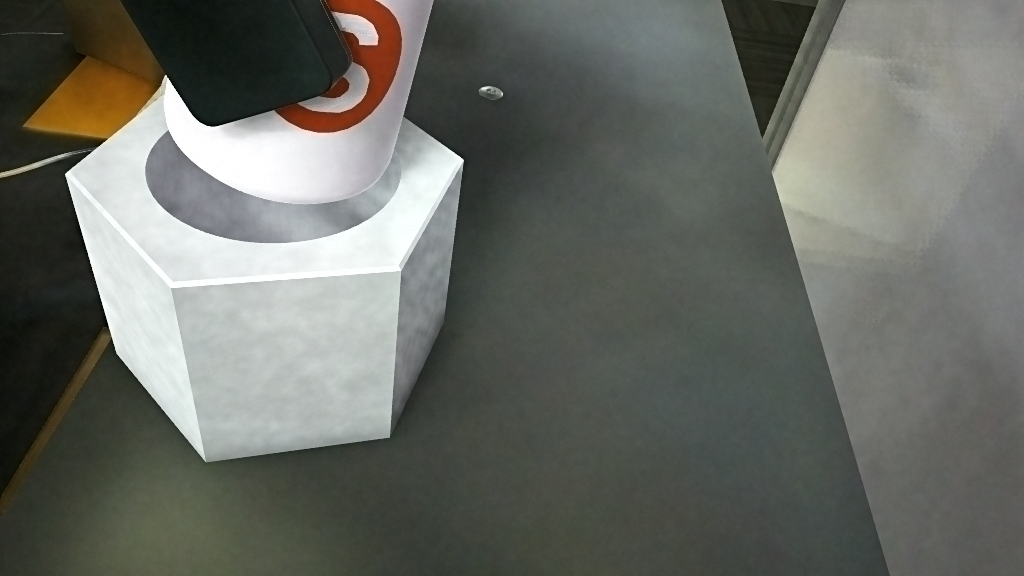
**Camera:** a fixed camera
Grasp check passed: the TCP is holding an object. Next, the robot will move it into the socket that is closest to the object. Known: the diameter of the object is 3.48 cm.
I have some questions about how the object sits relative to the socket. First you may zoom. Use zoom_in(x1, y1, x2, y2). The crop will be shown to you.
zoom_in(10, 0, 530, 520)
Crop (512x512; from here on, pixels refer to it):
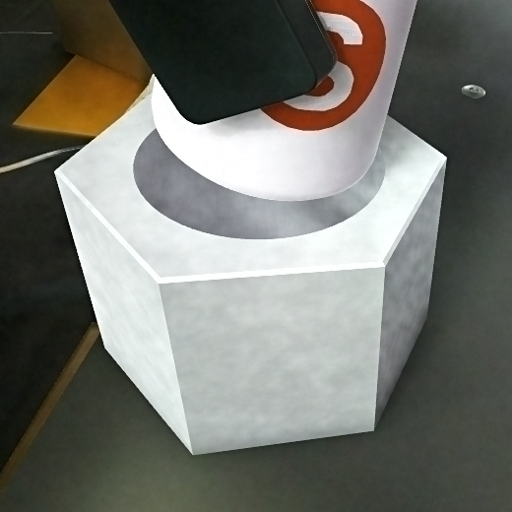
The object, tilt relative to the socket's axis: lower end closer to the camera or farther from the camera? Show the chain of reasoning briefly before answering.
If it were straight, the object would be seen about 57° from end-on
It's seen about 53° from end-on
Its upper end leans 57 - 53 = 4° closer to the camera, so its lower end points farther from the camera
Final answer: farther
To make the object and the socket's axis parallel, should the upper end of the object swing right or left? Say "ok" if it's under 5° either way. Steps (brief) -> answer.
Lower end at (266, 136)
10 mm back along its center line: (277, 85)
If it were straight, that would be at (262, 81)
The difference has a component of 14.7 px right
At about 6.75 px/mm, that's 14.7 / 6.75 = 2.2 mm
Its upper end leans asin(2.2 / 10) = 13° that way, so its lower end points left
Final answer: left
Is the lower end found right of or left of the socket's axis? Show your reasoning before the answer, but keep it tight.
Lower end at (266, 136), socket at (263, 161)
Gap along the axis ≈ 4.4 mm
Pushed straight in, it lands at (267, 158)
Its miss has a component of 3.9 px right
Scale that way ≈ 6.27 px/mm
Offset = 3.9 / 6.27 = 0.6 mm
Final answer: right
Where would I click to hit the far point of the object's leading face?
(264, 77)
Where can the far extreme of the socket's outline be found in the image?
(260, 97)
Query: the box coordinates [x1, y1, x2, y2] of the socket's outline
[133, 97, 385, 239]
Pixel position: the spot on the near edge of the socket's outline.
(268, 239)
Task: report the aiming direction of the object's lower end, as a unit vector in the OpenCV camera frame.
[-0.37, 0.66, 0.65]
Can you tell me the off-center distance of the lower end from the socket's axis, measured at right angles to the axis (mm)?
0.9 mm
